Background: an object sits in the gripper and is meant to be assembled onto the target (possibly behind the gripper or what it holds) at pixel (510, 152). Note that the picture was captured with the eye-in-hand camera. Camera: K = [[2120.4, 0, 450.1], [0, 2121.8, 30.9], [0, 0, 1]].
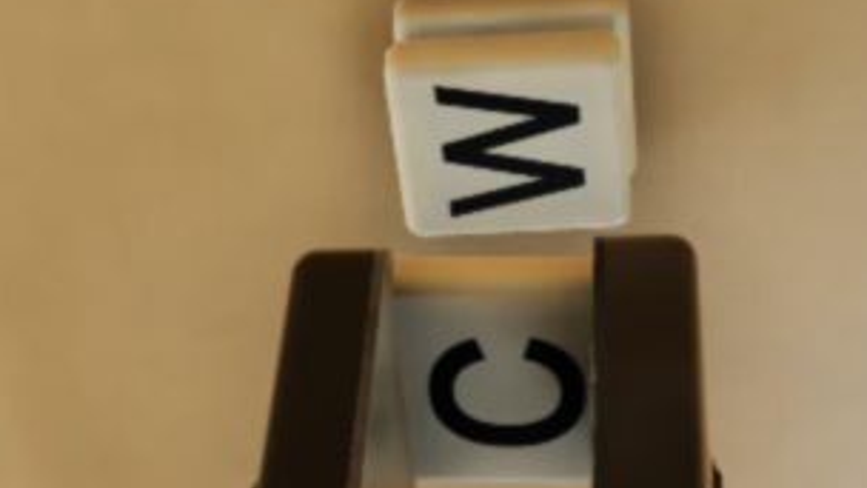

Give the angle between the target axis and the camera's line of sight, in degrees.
42 degrees
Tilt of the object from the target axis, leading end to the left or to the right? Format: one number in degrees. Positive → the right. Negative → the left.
+2
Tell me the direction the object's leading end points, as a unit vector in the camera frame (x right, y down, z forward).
[0.07, -0.47, 0.88]
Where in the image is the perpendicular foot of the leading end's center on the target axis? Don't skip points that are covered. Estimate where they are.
(508, 312)
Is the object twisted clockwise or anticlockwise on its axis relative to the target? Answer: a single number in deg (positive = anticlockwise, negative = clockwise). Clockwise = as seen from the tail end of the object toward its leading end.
-2
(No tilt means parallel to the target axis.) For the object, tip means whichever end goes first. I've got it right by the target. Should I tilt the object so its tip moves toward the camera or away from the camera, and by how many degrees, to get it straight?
Tip toward the camera, 11°
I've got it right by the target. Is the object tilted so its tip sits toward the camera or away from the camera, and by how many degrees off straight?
Tip away from the camera, 11°
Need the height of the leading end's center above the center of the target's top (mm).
17.5 mm
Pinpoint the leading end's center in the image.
(508, 354)
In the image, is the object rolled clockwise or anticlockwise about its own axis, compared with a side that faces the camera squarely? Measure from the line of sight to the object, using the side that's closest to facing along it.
Anticlockwise
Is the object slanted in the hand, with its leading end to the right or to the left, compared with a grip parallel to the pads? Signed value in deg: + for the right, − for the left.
0
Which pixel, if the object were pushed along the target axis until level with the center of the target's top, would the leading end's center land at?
(510, 194)
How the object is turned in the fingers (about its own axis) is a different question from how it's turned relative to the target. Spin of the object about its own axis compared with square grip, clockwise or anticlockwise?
Clockwise
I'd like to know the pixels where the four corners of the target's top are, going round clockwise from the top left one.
(380, 69), (622, 56), (632, 231), (406, 242)
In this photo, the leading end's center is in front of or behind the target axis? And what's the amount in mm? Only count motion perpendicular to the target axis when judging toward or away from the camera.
Behind, 4.6 mm
